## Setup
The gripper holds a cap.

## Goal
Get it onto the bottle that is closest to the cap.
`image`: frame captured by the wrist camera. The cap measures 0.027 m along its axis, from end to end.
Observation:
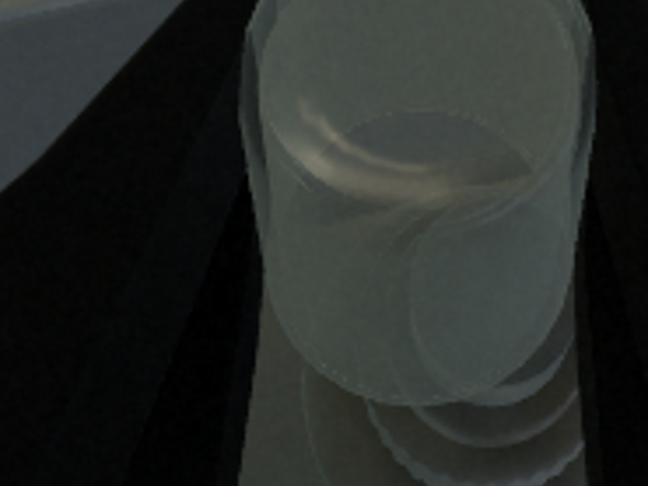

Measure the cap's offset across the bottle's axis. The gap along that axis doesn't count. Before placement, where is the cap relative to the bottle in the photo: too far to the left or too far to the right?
It's too far to the left.

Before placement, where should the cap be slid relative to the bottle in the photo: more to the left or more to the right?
It should be slid more to the right.

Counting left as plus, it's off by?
5.9 mm

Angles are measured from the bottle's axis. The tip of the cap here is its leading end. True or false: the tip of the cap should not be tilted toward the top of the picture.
False

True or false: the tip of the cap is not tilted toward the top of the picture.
True

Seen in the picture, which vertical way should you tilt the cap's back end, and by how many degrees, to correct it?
Down, 11°
